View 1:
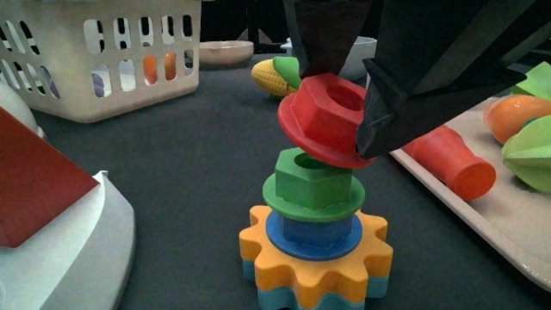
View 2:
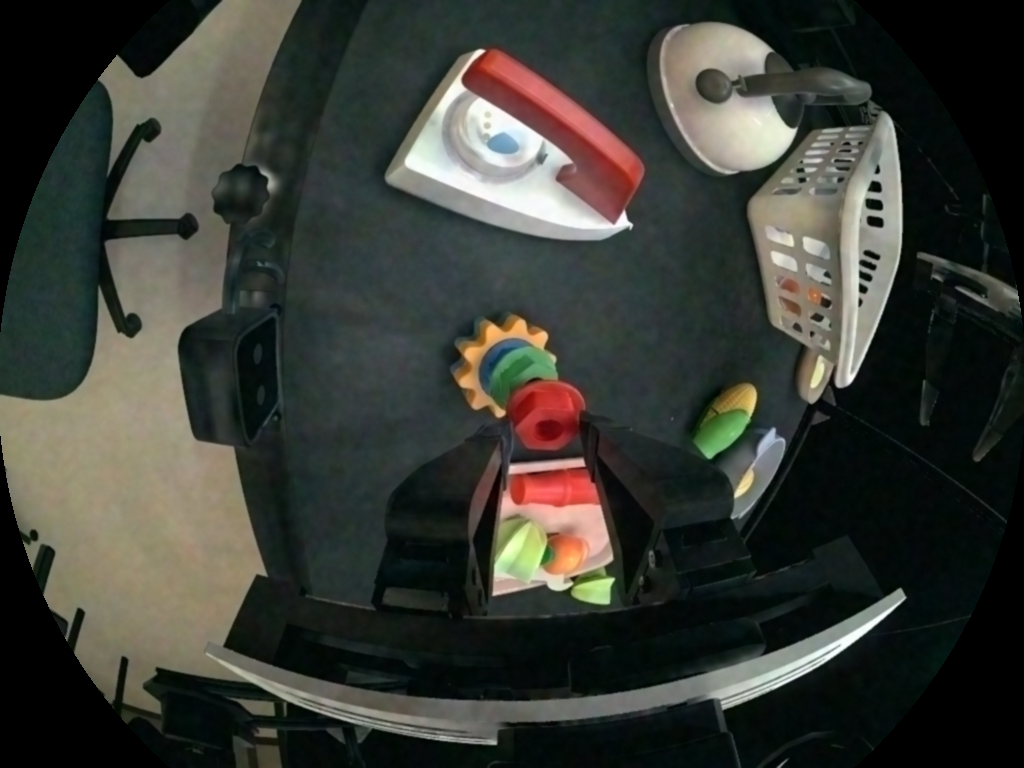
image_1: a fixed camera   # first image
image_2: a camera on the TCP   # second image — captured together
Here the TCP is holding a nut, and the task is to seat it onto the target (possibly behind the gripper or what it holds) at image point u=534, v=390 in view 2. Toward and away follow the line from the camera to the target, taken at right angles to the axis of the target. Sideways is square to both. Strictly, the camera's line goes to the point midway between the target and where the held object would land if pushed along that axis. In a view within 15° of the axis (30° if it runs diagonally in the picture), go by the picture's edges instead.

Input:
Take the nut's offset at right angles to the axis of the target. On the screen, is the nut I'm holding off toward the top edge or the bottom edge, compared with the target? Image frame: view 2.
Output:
bottom

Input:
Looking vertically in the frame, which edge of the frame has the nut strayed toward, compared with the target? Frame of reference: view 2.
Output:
The bottom edge

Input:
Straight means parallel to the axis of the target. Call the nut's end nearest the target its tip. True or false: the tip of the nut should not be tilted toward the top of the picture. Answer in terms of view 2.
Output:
True

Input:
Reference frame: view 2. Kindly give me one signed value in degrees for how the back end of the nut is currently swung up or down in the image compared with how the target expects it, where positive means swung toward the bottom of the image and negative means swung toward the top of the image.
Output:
+26°

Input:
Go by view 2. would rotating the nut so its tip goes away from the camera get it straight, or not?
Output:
no

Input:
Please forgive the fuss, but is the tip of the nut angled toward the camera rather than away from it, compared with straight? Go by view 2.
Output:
No

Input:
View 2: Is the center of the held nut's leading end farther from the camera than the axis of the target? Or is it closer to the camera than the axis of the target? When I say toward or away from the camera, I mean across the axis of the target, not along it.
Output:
farther
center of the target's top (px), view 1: (313, 159)
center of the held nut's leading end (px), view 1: (327, 129)
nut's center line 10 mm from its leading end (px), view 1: (342, 104)
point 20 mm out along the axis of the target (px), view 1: (315, 99)
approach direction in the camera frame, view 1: [0.02, 0.90, 0.43]
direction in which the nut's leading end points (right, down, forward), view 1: [-0.33, 0.70, 0.63]
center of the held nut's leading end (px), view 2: (545, 409)
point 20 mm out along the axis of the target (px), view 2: (556, 411)
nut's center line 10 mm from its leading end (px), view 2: (546, 426)
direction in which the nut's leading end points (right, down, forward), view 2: [-0.01, -0.63, 0.78]
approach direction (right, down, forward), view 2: [-0.39, -0.40, 0.83]
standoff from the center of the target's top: 10 mm
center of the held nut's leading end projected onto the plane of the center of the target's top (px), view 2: (535, 400)
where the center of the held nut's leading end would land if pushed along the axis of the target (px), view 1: (326, 156)
